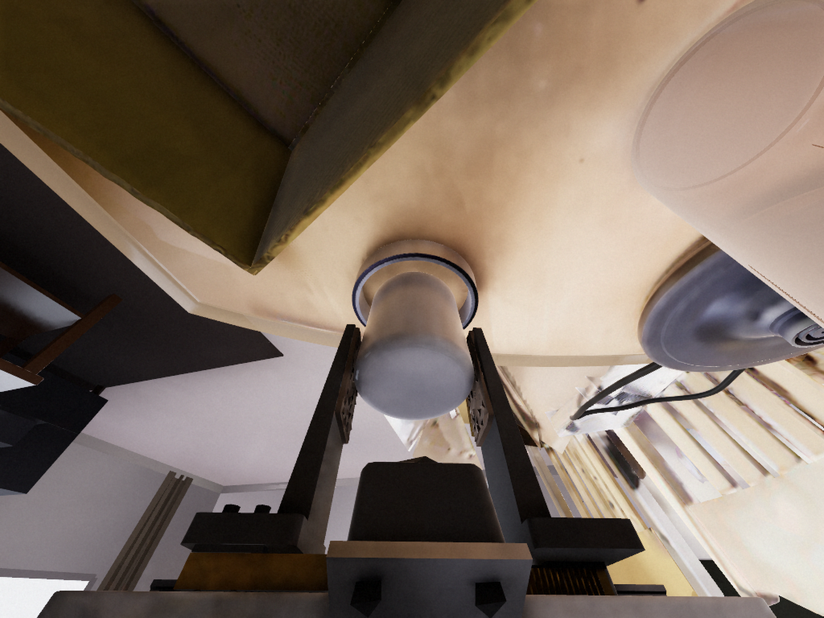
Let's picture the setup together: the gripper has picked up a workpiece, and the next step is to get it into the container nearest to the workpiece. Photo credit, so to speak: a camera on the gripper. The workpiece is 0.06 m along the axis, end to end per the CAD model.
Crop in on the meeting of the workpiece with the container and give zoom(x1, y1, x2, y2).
zoom(260, 190, 530, 460)
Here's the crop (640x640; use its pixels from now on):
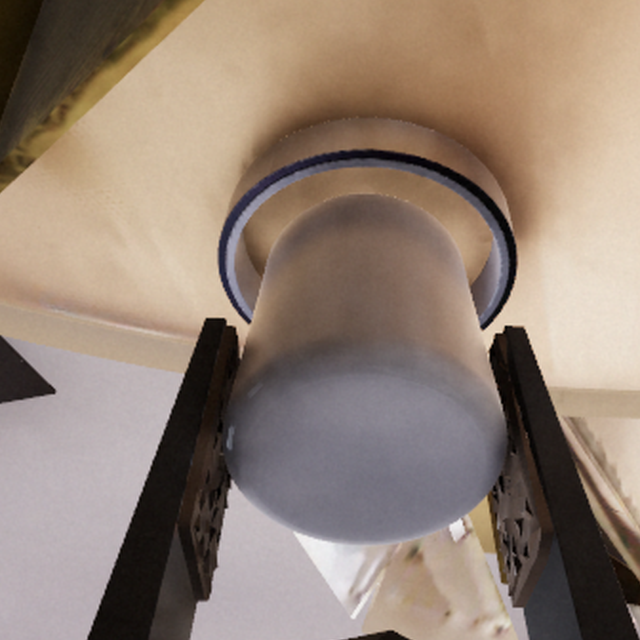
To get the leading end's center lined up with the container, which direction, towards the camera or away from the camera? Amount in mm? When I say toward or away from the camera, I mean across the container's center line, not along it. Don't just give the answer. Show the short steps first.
Leading end at [364, 280], container at [366, 278]
Gap along the axis ≈ 7.3 mm
Pushed straight in, it lands at [365, 261]
Its miss has a component of 16.7 px towards the camera
Scale that way ≈ 2.77 px/mm
Offset = 16.7 / 2.77 = 6.0 mm
Answer: away, 6.0 mm
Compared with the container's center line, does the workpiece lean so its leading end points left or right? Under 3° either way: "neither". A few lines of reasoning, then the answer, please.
Leading end at [364, 280]
50 mm back along its center line: [364, 424]
If it were straight, that would be at [359, 454]
The difference has a component of 4.0 px right
At about 5.15 px/mm, that's 4.0 / 5.15 = 0.8 mm
Its back end leans asin(0.8 / 50) = 1° that way, so its leading end points left
Answer: neither
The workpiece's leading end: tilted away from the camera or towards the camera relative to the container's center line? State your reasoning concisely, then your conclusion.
If it were straight, the workpiece would be seen about 44° from end-on
It's seen about 33° from end-on
Its back end leans 44 - 33 = 11° towards the camera, so its leading end points away from the camera
Answer: away
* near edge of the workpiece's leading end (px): [367, 190]
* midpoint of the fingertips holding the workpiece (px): [363, 369]
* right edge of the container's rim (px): [498, 281]
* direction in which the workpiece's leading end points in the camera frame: [0.01, -0.55, 0.84]
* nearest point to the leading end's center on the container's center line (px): [366, 297]
